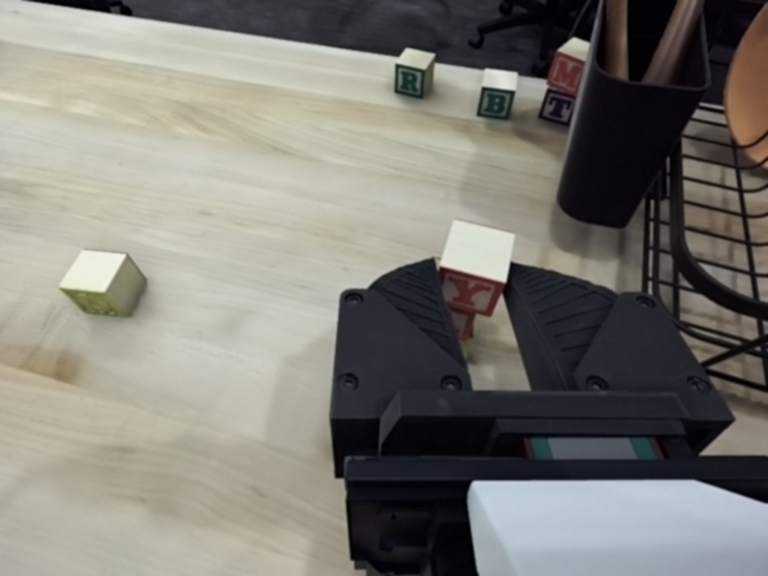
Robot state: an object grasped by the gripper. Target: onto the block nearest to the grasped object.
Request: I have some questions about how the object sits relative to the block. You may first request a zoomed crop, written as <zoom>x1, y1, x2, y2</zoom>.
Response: <zoom>400, 220, 570, 390</zoom>
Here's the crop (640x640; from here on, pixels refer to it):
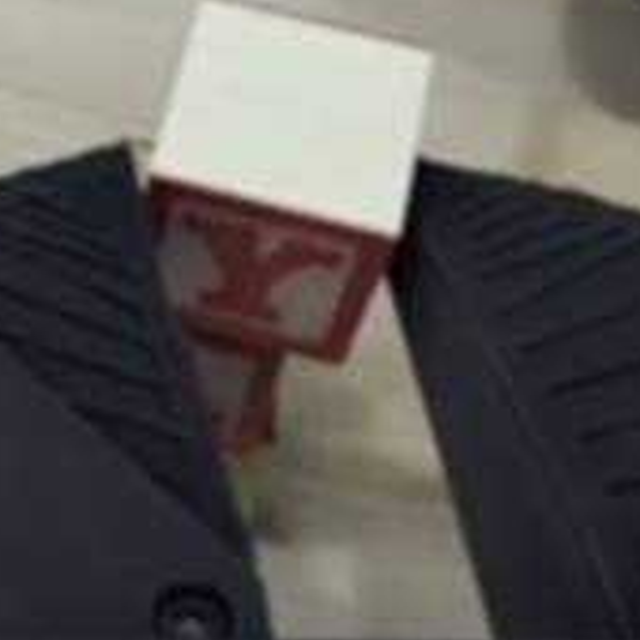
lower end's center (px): [252, 246]
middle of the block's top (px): [197, 239]
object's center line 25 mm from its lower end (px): [289, 130]
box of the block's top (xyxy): [68, 133, 319, 355]
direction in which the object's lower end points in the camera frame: [-0.02, 0.56, 0.83]
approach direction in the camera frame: [0.00, 0.57, 0.82]
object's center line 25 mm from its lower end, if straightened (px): [285, 127]
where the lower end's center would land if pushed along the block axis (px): [247, 264]
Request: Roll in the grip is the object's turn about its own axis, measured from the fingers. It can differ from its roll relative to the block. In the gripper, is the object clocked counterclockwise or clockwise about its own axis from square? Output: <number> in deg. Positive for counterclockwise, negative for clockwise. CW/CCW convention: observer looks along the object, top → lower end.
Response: -18
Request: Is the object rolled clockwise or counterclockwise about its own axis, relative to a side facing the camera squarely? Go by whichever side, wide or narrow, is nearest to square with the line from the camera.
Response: counterclockwise
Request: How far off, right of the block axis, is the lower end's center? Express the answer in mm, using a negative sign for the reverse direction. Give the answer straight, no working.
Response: 7.4
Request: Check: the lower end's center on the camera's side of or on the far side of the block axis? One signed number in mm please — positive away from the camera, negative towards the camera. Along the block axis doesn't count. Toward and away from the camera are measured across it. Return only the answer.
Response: -2.0
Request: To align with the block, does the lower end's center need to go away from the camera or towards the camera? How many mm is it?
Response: away, 2.0 mm
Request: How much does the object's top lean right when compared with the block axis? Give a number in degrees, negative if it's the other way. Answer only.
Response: 1
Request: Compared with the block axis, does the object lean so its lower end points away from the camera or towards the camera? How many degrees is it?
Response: away, 1 deg
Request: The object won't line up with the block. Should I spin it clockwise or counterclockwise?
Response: Spin it 2° counterclockwise.
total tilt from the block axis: 1 deg
